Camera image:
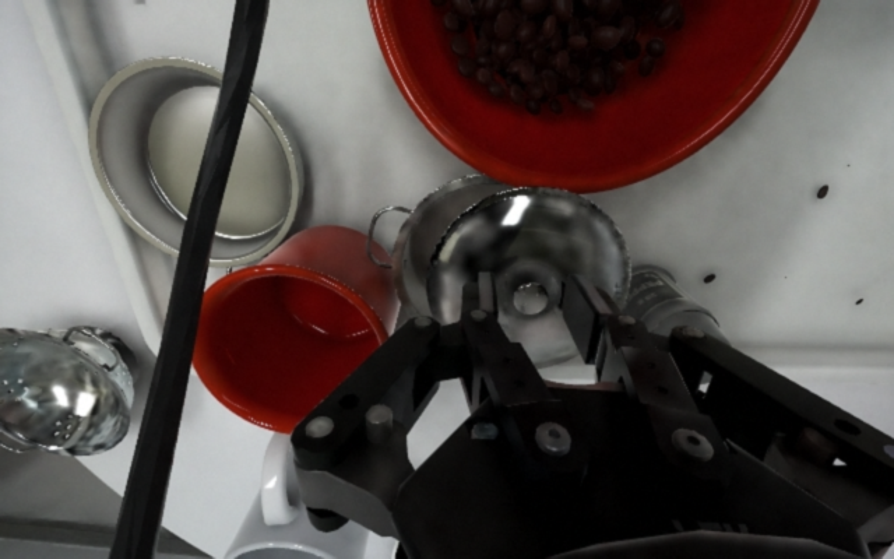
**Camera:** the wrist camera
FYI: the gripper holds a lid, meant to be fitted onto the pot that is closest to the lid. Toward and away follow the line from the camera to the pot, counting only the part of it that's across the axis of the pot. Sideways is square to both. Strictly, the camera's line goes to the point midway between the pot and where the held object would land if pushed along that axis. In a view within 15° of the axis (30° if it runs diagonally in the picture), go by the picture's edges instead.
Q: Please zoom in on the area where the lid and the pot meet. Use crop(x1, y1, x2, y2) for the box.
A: crop(270, 60, 710, 500)
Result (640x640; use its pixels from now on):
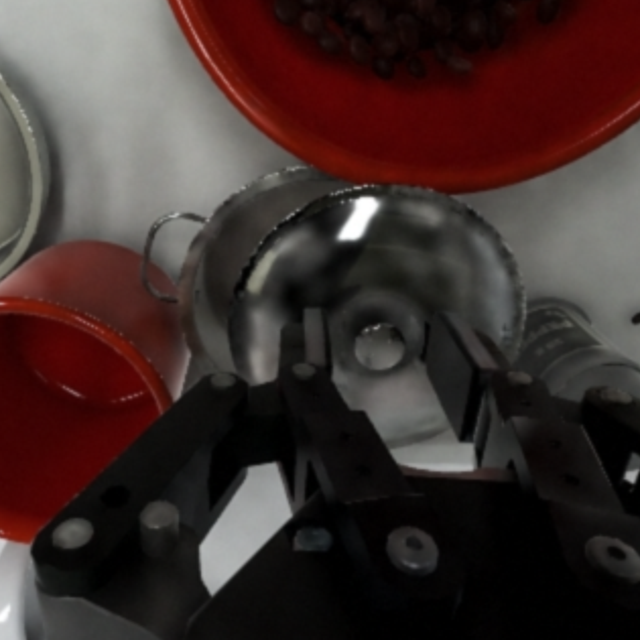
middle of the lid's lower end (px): (373, 331)
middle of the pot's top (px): (316, 307)
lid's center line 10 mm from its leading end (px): (379, 345)
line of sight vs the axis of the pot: 23°
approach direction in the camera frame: [0.01, -0.41, 0.91]
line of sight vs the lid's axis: 27°
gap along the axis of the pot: 21.8 mm
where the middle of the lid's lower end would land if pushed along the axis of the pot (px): (362, 304)
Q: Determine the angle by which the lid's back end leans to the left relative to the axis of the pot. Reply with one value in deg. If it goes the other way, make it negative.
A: 2
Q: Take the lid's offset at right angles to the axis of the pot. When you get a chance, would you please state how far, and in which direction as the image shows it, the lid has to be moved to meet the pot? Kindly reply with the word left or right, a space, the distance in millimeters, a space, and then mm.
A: left 15.5 mm
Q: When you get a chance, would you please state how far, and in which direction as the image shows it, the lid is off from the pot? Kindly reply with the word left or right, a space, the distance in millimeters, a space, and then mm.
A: right 15.5 mm
